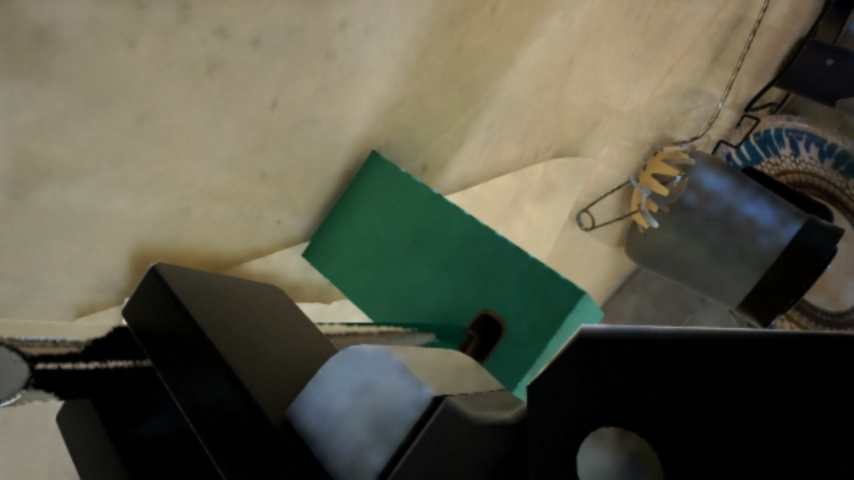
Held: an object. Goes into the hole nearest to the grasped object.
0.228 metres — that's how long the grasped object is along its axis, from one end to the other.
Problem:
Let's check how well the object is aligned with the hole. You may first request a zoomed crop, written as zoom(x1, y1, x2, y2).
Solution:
zoom(380, 250, 520, 390)
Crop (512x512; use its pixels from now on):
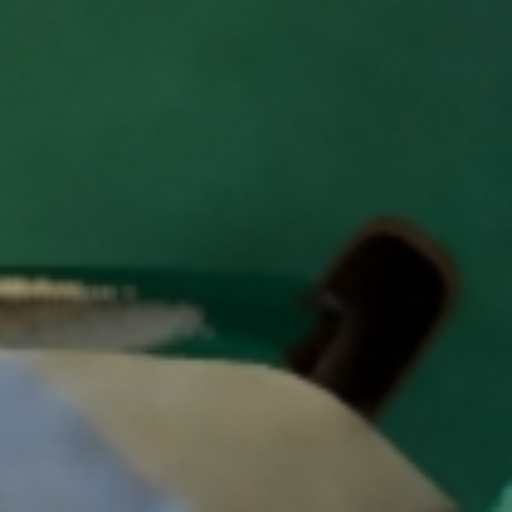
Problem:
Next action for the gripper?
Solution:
Swing the object's back end 4 degrees up in the image, pivoting on its leading end. Move the object 2 mm up in the image and 3 mm towards the camera. Then push it straight in.
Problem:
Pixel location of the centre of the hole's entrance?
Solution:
[352, 342]
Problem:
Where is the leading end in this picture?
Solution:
[291, 359]
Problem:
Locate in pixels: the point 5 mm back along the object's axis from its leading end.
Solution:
[268, 360]
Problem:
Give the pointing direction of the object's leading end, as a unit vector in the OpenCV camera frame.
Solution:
[0.43, 0.18, 0.88]
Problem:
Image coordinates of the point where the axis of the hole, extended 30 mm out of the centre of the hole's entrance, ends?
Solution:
[215, 312]
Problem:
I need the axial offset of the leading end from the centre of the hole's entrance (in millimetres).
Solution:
5 mm
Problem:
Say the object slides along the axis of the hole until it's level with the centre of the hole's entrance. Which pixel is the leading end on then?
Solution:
[311, 362]
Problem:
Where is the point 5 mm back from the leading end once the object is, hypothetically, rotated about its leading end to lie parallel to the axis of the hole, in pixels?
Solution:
[269, 355]
